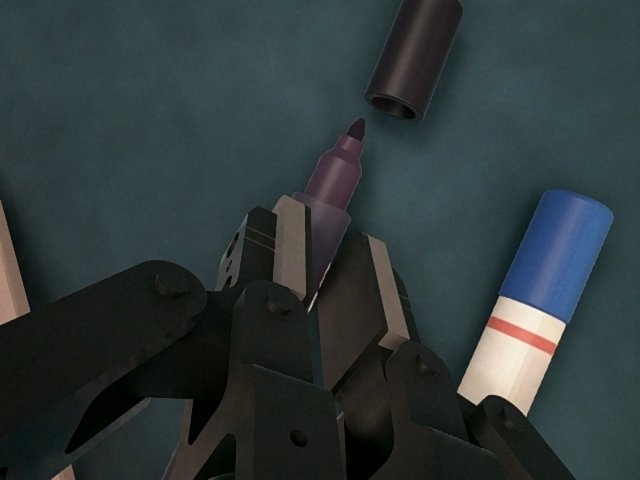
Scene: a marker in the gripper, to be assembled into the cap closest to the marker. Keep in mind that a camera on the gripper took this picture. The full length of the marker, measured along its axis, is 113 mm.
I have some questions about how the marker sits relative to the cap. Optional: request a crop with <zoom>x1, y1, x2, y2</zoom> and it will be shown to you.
<zoom>270, 10, 510, 250</zoom>
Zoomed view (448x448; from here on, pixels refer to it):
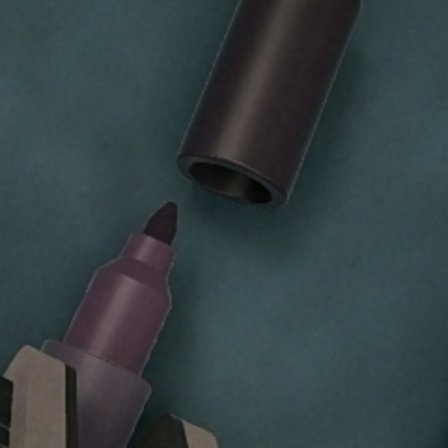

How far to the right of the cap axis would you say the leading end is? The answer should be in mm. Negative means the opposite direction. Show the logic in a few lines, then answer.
Leading end at (172,203), cap at (230,183)
Gap along the axis ≈ 6.9 mm
Pushed straight in, it lands at (190,158)
Its miss has a component of 46.1 px to the left
Scale that way ≈ 6.89 px/mm
Offset = 46.1 / 6.89 = 6.7 mm
Final answer: -6.7

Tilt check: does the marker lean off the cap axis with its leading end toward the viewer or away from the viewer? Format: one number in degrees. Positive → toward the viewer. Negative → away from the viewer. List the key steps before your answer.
Leading end at (172,203)
20 mm back along its center line: (115,328)
If it were straight, that would be at (121,332)
The difference has a component of 0.5 px toward the viewer
At about 1.01 px/mm, that's 0.5 / 1.01 = 0.5 mm
Its rear end leans asin(0.5 / 20) = 1° that way, so its leading end points away from the viewer
Final answer: -1

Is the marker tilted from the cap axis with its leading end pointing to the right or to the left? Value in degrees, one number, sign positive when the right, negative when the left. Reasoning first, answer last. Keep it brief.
Leading end at (172,203)
20 mm back along its center line: (115,328)
If it were straight, that would be at (121,332)
The difference has a component of 7.3 px to the left
At about 7.04 px/mm, that's 7.3 / 7.04 = 1.0 mm
Its rear end leans asin(1.0 / 20) = 3° that way, so its leading end points to the right
Final answer: 3

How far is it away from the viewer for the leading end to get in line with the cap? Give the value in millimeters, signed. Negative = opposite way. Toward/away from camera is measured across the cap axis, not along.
4.0

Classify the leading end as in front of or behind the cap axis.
In front

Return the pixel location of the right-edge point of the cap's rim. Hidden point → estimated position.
(270,199)

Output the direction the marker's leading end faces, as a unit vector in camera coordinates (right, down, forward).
[0.41, -0.91, 0.07]

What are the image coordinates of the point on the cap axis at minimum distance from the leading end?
(213,226)

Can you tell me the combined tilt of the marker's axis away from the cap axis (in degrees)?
3 degrees
